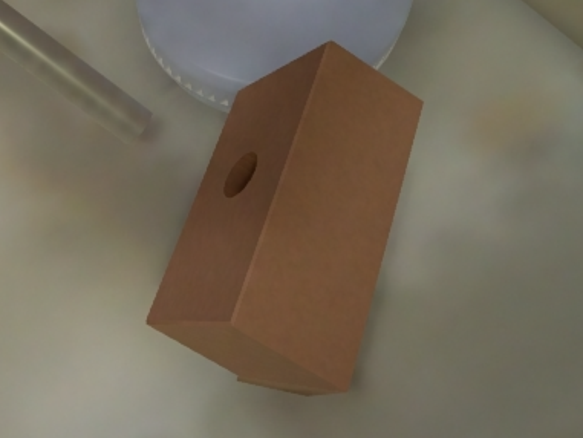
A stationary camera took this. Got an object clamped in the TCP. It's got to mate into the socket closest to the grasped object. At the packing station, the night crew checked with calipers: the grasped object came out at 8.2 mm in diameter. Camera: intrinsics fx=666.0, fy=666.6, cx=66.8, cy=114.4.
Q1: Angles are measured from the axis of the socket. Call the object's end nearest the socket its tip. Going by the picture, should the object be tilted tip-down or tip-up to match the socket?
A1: tip-up
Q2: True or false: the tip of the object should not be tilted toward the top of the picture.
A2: False
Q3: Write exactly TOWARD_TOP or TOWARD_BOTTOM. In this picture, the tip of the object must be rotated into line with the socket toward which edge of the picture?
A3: TOWARD_TOP
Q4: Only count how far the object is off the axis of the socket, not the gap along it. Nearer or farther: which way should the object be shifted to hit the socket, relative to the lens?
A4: Farther
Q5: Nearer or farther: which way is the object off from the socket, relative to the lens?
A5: Nearer
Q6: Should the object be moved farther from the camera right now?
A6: Yes
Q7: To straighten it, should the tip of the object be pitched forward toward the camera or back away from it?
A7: The tip should be pitched back away from the camera.
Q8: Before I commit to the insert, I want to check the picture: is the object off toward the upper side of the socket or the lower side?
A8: It's off toward the lower side in the picture.
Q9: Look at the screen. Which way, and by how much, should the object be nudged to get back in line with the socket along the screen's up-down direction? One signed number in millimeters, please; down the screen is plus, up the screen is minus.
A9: -2.7 mm
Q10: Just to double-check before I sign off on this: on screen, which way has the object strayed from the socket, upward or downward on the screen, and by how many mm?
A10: Downward, 2.7 mm
